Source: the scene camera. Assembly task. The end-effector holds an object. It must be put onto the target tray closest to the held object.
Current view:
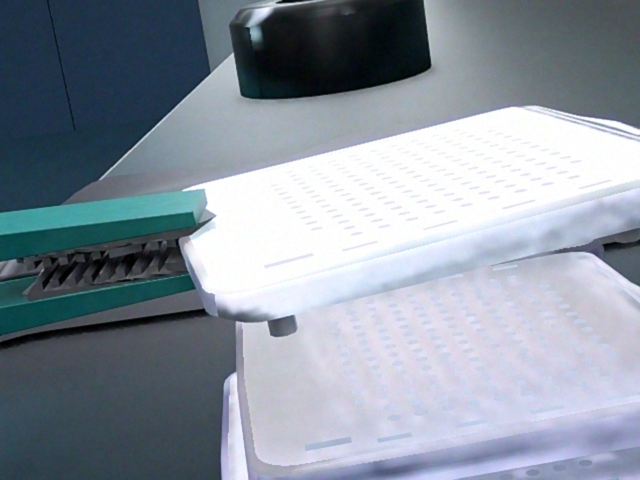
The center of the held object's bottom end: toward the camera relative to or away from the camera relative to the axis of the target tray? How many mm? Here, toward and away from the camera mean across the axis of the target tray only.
toward, 5 mm
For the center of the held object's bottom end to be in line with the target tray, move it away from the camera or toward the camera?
away
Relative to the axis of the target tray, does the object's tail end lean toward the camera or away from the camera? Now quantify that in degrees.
0°
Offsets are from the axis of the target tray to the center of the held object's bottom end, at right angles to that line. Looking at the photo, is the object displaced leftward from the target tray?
Yes
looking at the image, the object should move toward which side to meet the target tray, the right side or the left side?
the right side
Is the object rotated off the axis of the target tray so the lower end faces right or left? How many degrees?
right, 3°
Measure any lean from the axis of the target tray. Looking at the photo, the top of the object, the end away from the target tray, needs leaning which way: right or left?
right
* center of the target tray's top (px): (456, 340)
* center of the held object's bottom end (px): (411, 244)
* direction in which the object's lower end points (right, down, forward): [0.21, 0.94, 0.26]
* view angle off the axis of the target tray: 68°
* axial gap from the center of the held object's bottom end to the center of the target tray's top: 30 mm
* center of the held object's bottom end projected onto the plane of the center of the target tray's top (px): (425, 350)
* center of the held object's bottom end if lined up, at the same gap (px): (443, 235)
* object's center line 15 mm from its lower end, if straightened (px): (403, 189)
